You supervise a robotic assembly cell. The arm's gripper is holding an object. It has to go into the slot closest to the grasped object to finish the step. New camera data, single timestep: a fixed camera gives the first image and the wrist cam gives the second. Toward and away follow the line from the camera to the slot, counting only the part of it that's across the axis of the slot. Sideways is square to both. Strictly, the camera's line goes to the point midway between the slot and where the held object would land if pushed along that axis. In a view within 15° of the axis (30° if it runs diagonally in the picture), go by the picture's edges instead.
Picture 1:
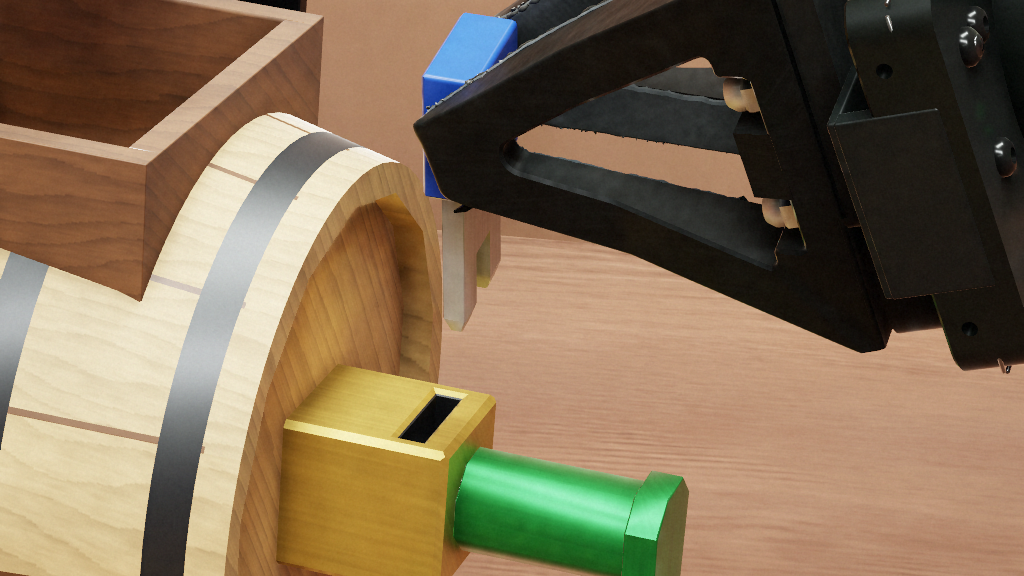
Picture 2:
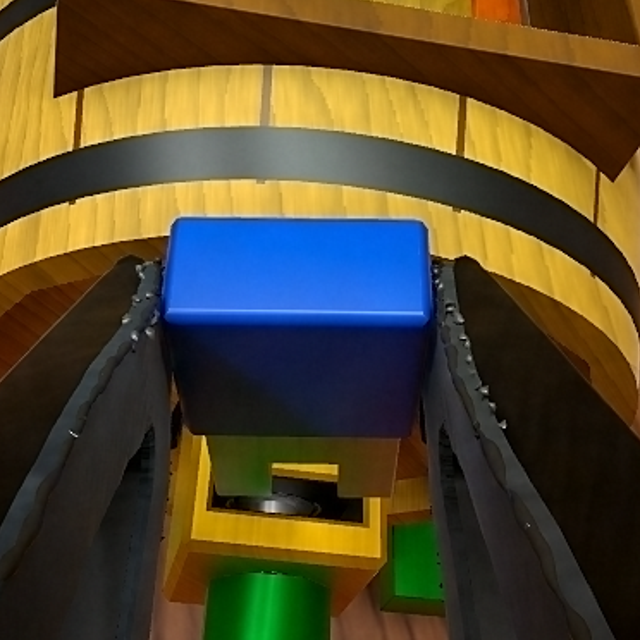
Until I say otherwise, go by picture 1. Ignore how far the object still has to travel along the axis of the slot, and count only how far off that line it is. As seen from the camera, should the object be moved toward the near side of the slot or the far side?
far

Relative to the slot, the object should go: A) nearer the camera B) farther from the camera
B

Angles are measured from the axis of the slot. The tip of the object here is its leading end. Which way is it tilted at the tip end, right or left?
right

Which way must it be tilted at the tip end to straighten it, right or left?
left

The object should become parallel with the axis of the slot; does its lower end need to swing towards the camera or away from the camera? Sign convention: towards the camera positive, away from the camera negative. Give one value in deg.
11

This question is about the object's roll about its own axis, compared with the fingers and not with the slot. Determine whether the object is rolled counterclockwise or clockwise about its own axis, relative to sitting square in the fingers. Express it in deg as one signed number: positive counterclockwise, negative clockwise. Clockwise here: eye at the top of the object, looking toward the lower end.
-1
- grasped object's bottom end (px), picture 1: (472, 303)
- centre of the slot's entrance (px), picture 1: (429, 415)
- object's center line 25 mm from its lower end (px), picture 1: (471, 179)
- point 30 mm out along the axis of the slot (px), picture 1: (441, 256)
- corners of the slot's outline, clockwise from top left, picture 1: (435, 388), (464, 394), (424, 442), (394, 435)
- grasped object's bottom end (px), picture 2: (305, 487)
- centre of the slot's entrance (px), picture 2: (289, 494)
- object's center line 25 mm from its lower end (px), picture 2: (302, 397)
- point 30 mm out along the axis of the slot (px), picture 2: (336, 409)
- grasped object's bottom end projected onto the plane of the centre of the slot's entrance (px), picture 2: (271, 547)
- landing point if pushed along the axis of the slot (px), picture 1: (463, 427)
